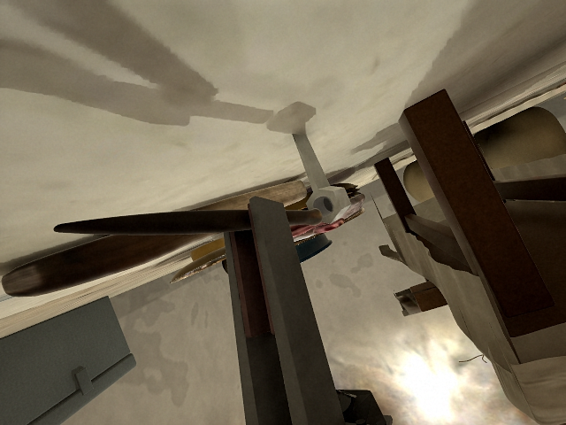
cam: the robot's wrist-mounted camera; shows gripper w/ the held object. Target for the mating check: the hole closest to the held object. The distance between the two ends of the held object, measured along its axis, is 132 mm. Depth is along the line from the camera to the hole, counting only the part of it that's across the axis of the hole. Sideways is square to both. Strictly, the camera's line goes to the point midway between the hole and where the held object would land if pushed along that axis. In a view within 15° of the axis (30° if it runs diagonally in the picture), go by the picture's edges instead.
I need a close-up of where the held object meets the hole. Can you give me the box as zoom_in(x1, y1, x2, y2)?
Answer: zoom_in(270, 190, 370, 290)
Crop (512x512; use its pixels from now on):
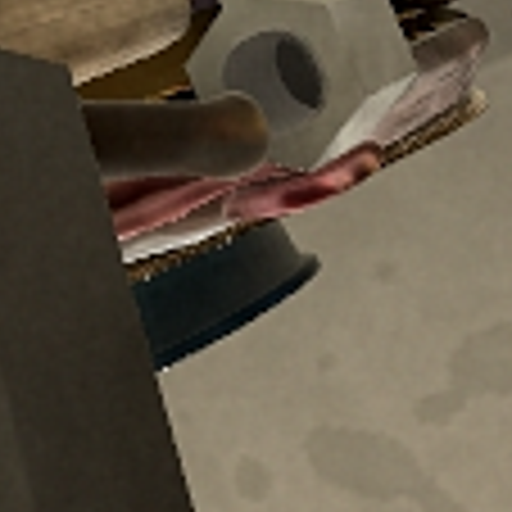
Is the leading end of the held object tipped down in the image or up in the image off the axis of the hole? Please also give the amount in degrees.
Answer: Down, 11°
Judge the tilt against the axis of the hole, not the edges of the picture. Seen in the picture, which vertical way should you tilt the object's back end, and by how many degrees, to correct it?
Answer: Down, 11°
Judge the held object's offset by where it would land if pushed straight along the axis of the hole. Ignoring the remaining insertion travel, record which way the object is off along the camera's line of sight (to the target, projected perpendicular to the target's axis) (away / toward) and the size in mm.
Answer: Away, 4.4 mm
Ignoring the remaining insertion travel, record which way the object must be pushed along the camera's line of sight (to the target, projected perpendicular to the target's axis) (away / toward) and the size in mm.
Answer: Toward, 4.4 mm
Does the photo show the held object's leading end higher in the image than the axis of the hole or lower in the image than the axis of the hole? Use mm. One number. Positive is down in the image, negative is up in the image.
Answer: 4.7
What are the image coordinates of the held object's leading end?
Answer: (235, 136)
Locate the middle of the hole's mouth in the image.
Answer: (271, 81)
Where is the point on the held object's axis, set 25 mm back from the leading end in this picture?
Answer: (129, 140)
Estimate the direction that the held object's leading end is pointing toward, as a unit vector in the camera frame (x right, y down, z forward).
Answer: [0.59, -0.01, 0.80]
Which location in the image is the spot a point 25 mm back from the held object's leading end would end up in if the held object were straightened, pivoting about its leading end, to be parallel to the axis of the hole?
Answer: (145, 179)
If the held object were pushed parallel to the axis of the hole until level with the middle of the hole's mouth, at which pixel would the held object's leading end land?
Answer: (258, 125)
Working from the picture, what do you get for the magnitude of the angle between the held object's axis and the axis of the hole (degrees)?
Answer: 11°
